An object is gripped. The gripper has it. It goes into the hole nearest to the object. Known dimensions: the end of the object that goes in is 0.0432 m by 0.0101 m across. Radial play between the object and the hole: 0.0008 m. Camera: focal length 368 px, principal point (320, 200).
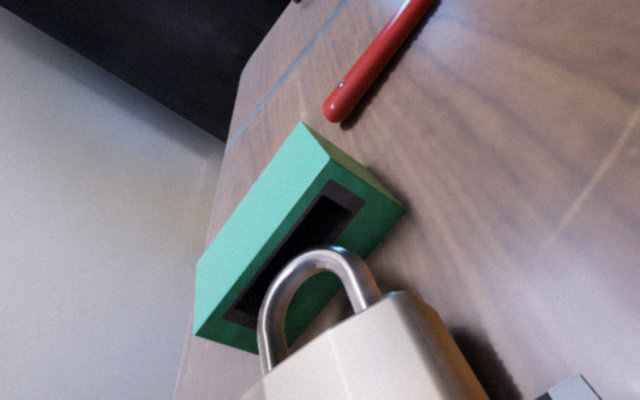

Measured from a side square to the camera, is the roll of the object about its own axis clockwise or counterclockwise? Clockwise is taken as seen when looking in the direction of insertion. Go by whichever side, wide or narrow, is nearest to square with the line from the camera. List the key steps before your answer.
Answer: Across its leading end, its midline runs from (279, 273) to (315, 244)
Square to the camera, that would run from (273, 266) to (320, 251)
So it's rolled about 30° counterclockwise
So: Counterclockwise
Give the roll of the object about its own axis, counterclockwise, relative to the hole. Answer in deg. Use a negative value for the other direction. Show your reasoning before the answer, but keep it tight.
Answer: Across its leading end, its midline runs from (279, 273) to (315, 244)
Matched to the hole, that would run from (282, 274) to (312, 242)
So it's rolled about 9° clockwise
So: -9
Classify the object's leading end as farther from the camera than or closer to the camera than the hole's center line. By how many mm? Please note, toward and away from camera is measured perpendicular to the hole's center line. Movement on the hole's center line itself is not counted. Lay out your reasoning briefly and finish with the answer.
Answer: Leading end at (297, 258), hole at (292, 261)
Gap along the axis ≈ 2.2 mm
Pushed straight in, it lands at (295, 254)
Its miss has a component of 5.3 px closer to the camera
Scale that way ≈ 2.7 px/mm
Offset = 5.3 / 2.7 = 2.0 mm
So: Closer, 2.0 mm
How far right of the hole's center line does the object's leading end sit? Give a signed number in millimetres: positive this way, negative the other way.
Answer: 1.7
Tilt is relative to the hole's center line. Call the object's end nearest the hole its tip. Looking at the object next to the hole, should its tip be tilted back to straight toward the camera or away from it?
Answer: Its tip should be tilted back away from the camera.
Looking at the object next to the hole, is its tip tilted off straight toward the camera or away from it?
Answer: Its tip is tilted off toward the camera.
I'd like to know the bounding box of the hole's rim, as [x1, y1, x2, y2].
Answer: [233, 194, 352, 320]
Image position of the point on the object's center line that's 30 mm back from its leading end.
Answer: (325, 354)
